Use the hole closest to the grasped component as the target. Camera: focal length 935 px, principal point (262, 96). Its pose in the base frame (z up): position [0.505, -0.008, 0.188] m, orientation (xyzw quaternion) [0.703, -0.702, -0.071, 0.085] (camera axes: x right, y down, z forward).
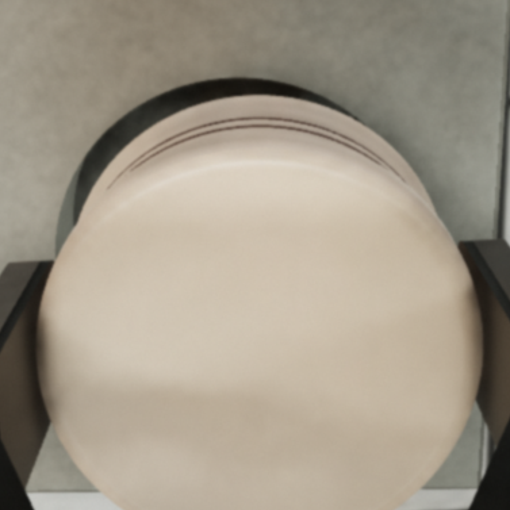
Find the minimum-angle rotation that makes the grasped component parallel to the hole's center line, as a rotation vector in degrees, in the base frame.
[0, 1, 0]
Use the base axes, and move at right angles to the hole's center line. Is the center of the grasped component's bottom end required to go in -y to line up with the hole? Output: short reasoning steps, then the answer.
Move right ≈ -3.4 mm, along [0.01, -1.00, 0.00]
Move away from the camera ≈ -0.5 mm, along [-1.00, -0.01, 0.00]
y: -3.4 × -1.0 + -0.5 × -0.01 = 3.4 mm
Final answer: No
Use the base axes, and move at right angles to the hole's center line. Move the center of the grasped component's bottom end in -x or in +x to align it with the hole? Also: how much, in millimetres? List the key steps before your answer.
Move right ≈ -3.4 mm, along [0.01, -1.00, 0.00]
Move away from the camera ≈ -0.5 mm, along [-1.00, -0.01, 0.00]
x: -3.4 × 0.01 + -0.5 × -1.0 = 0.5 mm
Final answer: +x, 0.5 mm
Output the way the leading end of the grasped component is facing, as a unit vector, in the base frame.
[0.01, -0.01, -1.00]
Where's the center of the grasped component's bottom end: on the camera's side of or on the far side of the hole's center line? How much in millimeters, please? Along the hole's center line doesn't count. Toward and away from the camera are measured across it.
Far side, 0.5 mm
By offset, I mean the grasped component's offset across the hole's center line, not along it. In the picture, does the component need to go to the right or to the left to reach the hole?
It needs to go to the left.
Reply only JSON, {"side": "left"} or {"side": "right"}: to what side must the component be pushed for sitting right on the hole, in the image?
{"side": "left"}
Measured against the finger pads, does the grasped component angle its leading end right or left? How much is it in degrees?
0°
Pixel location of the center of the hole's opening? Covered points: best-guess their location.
(239, 257)
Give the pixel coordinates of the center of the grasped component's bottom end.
(258, 275)
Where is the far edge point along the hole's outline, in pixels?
(242, 421)
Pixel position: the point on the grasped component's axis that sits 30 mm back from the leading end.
(260, 363)
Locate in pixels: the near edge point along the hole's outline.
(236, 77)
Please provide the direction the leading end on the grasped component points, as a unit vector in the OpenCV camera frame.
[-0.01, -0.23, 0.97]
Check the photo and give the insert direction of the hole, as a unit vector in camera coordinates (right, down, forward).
[-0.02, -0.22, 0.98]
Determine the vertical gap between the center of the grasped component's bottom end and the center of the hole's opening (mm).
7.3 mm
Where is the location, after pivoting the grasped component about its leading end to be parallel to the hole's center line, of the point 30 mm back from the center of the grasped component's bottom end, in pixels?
(262, 361)
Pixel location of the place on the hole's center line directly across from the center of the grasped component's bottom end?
(239, 273)
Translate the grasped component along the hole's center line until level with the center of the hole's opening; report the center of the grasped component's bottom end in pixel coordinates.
(258, 259)
